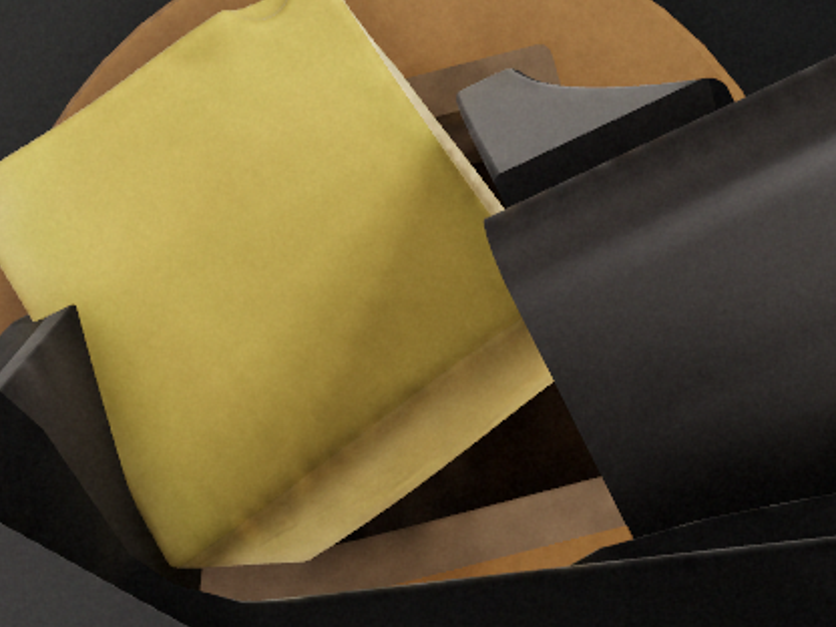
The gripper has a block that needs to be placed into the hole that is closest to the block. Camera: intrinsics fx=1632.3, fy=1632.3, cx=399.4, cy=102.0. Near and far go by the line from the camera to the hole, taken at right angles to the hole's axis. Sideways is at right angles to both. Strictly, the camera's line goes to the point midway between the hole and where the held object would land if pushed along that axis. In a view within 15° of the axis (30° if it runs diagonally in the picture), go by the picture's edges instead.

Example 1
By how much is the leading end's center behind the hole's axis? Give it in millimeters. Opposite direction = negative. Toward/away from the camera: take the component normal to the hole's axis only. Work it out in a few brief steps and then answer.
Leading end at [352, 306], hole at [377, 324]
Gap along the axis ≈ 0.6 mm
Pushed straight in, it lands at [354, 307]
Its miss has a component of 27.9 px away from the viewer
Scale that way ≈ 10.2 px/mm
Offset = 27.9 / 10.2 = 2.7 mm
So: 2.7
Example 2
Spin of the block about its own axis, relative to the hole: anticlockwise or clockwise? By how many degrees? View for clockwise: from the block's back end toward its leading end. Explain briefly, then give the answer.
Across its leading end, its midline runs from [208, 412] to [497, 200]
Matched to the hole, that would run from [185, 350] to [526, 261]
So it's rolled about 22° anticlockwise
So: 22° anticlockwise
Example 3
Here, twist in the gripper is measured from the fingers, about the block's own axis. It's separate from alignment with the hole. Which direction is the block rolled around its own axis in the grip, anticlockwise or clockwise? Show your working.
Across its leading end, its midline runs from [208, 412] to [497, 200]
Square in the fingers, that would run from [193, 381] to [515, 230]
So it's rolled about 12° anticlockwise
So: anticlockwise
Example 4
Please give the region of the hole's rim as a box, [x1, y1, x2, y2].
[163, 88, 615, 569]
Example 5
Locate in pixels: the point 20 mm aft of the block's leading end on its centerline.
[293, 275]
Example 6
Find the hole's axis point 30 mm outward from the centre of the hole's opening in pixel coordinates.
[283, 277]
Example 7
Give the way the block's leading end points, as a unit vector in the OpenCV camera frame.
[0.22, 0.25, 0.94]
